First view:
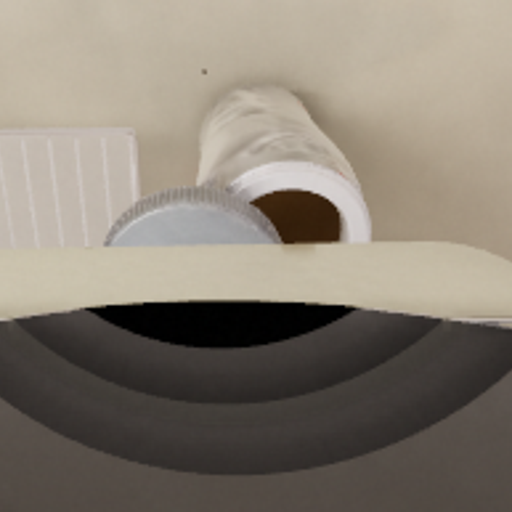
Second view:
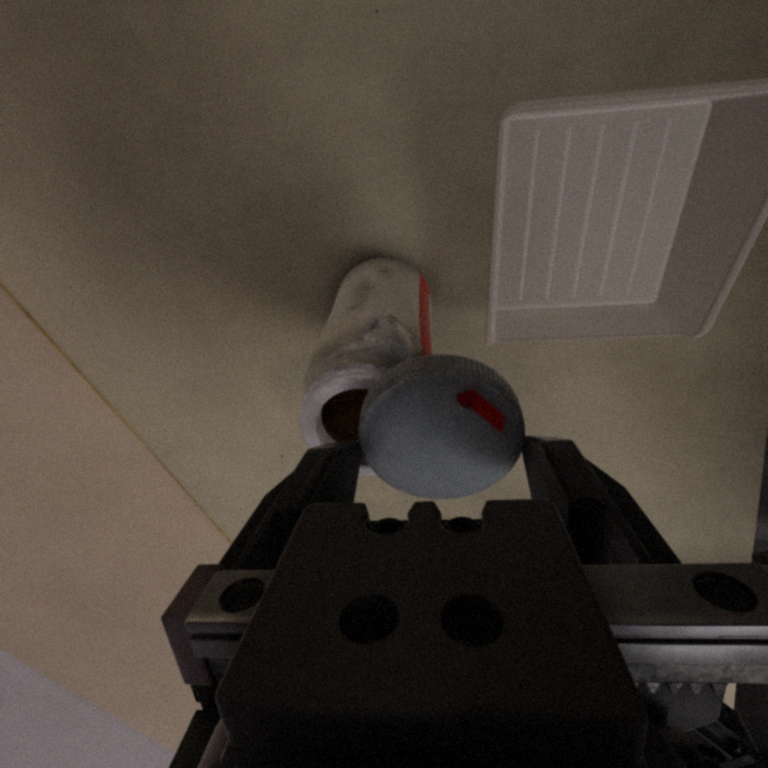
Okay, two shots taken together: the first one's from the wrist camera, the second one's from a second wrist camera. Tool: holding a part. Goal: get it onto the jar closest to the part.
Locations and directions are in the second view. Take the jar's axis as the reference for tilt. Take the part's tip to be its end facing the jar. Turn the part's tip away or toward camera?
toward
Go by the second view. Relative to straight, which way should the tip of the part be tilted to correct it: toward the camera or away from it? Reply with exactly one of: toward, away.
toward
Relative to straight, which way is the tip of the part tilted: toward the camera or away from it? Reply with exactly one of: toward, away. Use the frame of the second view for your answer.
away
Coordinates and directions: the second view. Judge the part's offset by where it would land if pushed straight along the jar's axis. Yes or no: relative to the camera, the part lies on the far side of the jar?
No
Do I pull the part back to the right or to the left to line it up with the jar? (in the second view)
left
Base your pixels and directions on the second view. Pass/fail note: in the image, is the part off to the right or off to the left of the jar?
Off to the right
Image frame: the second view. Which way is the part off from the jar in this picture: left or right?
right
